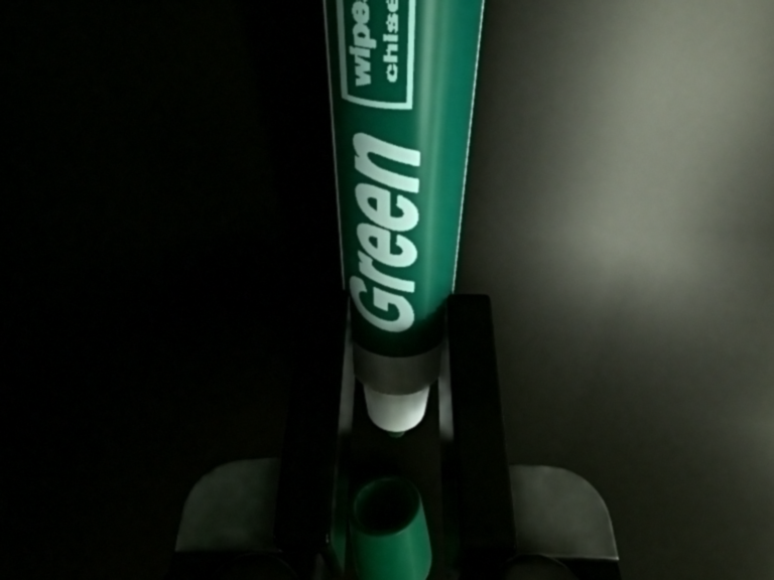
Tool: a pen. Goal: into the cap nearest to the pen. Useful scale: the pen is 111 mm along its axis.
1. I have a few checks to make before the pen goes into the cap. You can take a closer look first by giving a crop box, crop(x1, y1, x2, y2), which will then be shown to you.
crop(250, 240, 590, 580)
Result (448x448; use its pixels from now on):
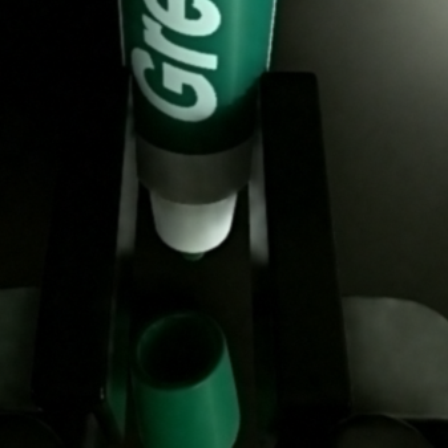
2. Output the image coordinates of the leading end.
(192, 252)
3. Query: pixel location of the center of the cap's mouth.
(176, 347)
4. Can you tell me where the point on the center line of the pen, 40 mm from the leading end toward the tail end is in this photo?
(195, 47)
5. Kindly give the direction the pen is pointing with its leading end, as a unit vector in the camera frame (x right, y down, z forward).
[0.00, 0.77, 0.64]
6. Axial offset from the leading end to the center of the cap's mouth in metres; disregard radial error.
0.020 m
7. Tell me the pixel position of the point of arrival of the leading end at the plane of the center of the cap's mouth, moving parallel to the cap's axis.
(210, 336)
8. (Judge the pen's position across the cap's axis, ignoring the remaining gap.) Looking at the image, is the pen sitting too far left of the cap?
No
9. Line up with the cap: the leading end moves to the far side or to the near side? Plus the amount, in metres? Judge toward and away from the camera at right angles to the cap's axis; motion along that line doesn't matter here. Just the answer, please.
0.000 m
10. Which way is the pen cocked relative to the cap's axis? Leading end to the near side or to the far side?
Far side
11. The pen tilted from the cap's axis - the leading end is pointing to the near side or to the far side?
Far side
